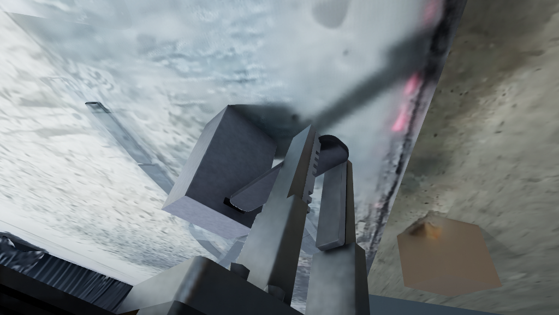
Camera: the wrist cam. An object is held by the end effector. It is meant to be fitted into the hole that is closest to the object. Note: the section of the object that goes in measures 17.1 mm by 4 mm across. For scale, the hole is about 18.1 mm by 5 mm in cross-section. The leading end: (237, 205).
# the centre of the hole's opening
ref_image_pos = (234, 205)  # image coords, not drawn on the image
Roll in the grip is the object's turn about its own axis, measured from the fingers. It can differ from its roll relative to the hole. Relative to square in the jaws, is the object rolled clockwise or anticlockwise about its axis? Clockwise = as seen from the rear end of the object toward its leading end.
Anticlockwise

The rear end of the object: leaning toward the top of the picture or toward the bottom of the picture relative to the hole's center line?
Up

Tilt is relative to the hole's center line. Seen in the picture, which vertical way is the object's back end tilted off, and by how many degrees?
Up, 5°

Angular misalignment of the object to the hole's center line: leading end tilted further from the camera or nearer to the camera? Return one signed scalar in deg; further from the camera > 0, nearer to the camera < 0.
2

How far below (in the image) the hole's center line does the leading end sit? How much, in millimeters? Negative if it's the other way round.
0.3

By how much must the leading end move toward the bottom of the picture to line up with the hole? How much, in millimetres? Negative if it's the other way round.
-0.3
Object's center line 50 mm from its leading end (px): (285, 177)
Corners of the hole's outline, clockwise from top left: (225, 196), (245, 208), (244, 214), (223, 203)
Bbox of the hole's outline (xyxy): [223, 196, 245, 214]
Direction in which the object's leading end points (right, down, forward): [-0.64, 0.43, 0.64]
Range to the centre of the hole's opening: 16.5 cm
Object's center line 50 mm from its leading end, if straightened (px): (291, 184)
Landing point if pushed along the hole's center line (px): (234, 206)
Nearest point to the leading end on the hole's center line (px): (237, 204)
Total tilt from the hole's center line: 5 deg
